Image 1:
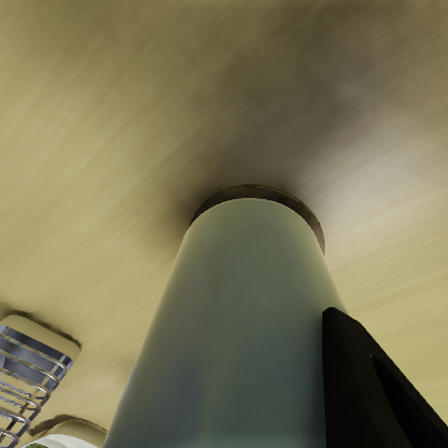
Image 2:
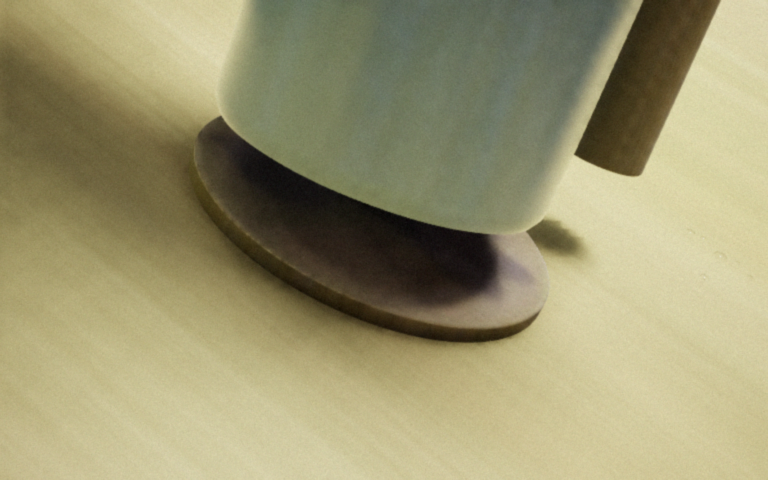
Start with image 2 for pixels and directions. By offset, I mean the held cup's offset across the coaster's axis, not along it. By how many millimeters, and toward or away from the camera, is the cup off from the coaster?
3 mm toward the camera.

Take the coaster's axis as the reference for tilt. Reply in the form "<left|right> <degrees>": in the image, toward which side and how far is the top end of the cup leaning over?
left 4

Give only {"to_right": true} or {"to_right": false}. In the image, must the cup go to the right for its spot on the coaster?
{"to_right": true}

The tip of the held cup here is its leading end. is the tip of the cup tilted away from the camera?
no
